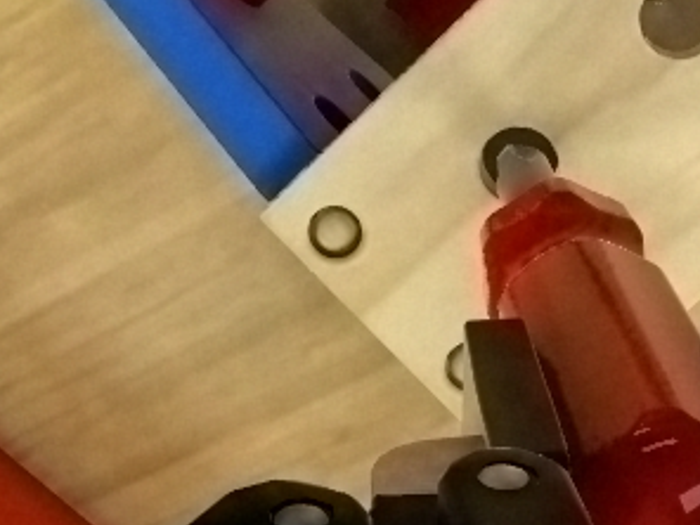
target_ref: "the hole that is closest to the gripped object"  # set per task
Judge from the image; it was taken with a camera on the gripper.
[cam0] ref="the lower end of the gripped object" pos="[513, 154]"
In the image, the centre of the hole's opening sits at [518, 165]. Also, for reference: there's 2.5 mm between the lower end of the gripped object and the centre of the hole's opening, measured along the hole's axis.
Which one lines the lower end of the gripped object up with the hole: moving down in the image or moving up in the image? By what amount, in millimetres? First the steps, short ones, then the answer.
Leading end at [513, 154], hole at [518, 165]
Gap along the axis ≈ 2.5 mm
Pushed straight in, it lands at [514, 151]
Its miss has a component of 14.1 px up in the image
Scale that way ≈ 5.25 px/mm
Offset = 14.1 / 5.25 = 2.7 mm
So: down, 2.7 mm

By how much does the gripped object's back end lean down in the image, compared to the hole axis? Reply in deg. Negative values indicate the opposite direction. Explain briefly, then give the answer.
Leading end at [513, 154]
50 mm back along its center line: [554, 250]
If it were straight, that would be at [498, 226]
The difference has a component of 22.7 px down in the image
At about 6.37 px/mm, that's 22.7 / 6.37 = 3.6 mm
Its back end leans asin(3.6 / 50) = 4° that way, so its leading end points up in the image
So: 4

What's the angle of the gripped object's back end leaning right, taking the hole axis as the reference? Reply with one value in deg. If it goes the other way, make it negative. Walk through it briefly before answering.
Leading end at [513, 154]
50 mm back along its center line: [554, 250]
If it were straight, that would be at [498, 226]
The difference has a component of 56.5 px right
At about 6.61 px/mm, that's 56.5 / 6.61 = 8.5 mm
Its back end leans asin(8.5 / 50) = 10° that way, so its leading end points left
So: 10

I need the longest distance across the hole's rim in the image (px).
79 px

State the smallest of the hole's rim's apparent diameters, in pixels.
76 px

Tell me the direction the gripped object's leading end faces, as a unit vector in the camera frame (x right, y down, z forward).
[-0.02, -0.37, 0.93]

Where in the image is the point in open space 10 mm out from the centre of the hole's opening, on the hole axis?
[516, 178]

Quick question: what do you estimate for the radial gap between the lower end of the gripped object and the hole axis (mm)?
2.8 mm
